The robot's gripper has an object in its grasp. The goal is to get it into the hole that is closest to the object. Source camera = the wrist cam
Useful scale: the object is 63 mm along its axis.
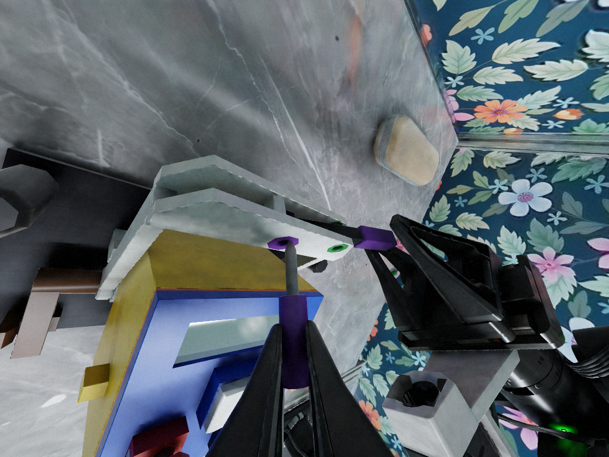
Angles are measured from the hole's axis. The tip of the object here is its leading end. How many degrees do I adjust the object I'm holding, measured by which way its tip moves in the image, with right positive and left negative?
-6°

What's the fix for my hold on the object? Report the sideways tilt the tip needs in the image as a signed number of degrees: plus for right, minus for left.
-6°

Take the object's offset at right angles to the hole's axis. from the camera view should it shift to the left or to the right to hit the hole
to the left

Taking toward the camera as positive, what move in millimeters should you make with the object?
-3.9 mm

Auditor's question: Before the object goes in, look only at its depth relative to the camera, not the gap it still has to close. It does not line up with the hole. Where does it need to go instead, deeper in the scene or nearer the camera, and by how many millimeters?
Deeper in the scene, 3.9 mm

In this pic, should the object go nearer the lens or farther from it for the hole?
Farther

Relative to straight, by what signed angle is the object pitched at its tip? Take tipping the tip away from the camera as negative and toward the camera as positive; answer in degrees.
+2°
